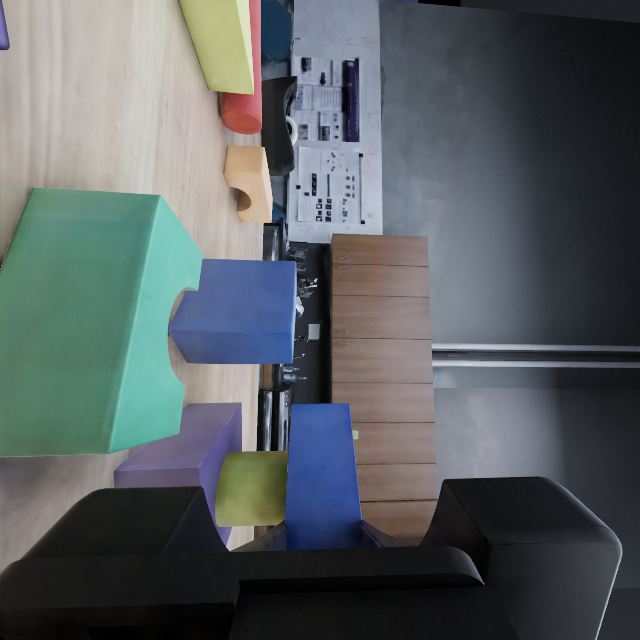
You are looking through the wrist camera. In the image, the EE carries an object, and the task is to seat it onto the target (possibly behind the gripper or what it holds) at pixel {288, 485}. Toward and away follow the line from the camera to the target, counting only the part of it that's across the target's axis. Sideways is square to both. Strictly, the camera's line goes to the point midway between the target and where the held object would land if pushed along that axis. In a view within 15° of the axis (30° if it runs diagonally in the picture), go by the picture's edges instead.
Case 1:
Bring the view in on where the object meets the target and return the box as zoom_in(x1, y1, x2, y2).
zoom_in(220, 370, 450, 600)
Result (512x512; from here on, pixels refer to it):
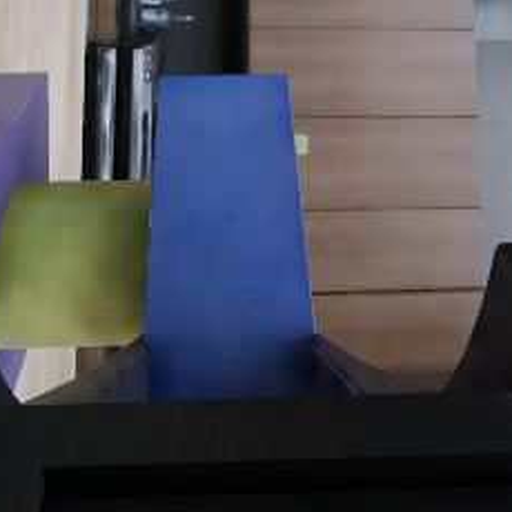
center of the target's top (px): x=151, y=256
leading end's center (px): x=161, y=262
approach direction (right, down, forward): [-1.00, -0.01, -0.06]
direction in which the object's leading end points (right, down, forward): [-1.00, 0.02, -0.01]
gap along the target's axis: 2.8 mm
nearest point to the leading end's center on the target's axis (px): x=161, y=256
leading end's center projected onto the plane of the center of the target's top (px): x=152, y=262
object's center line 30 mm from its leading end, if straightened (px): x=268, y=259

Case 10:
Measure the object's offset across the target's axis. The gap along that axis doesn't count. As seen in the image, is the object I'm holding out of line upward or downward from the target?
downward

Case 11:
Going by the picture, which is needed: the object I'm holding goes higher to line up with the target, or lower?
higher

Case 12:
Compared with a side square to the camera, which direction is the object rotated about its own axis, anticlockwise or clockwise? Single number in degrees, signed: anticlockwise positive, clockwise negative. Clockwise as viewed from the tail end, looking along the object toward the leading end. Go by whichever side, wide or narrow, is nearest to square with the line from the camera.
-11

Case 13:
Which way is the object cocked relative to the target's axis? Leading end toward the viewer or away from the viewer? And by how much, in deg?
away, 3°
